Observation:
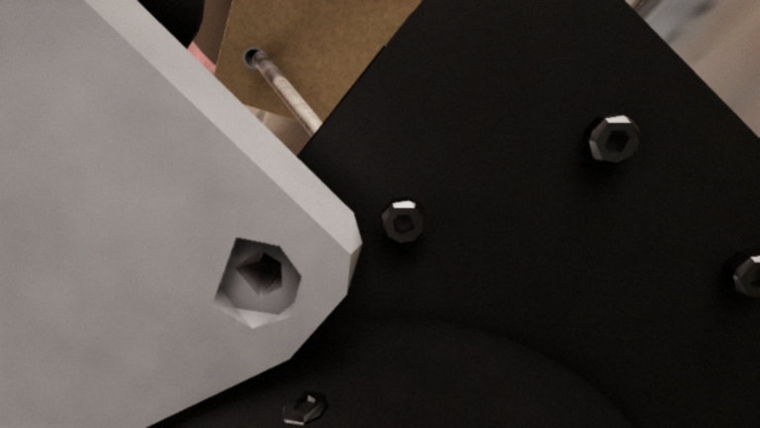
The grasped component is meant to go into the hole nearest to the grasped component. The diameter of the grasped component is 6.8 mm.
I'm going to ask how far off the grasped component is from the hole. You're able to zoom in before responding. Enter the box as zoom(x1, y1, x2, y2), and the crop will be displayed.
zoom(200, 10, 300, 110)
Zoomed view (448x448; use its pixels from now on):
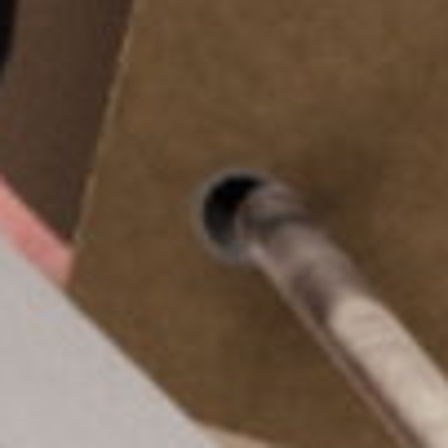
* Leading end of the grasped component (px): (267, 218)
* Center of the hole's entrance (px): (245, 218)
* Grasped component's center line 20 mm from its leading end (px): (352, 323)
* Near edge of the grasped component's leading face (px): (273, 185)
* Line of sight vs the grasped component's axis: 35°
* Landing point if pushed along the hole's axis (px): (268, 208)
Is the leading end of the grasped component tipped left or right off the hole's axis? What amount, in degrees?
25° left
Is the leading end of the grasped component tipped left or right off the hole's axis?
Left
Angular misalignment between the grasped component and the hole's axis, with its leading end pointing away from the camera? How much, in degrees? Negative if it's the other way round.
-5
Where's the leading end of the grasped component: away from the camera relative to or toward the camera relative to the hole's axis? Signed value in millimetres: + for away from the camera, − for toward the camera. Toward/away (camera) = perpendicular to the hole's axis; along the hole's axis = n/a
-1.5
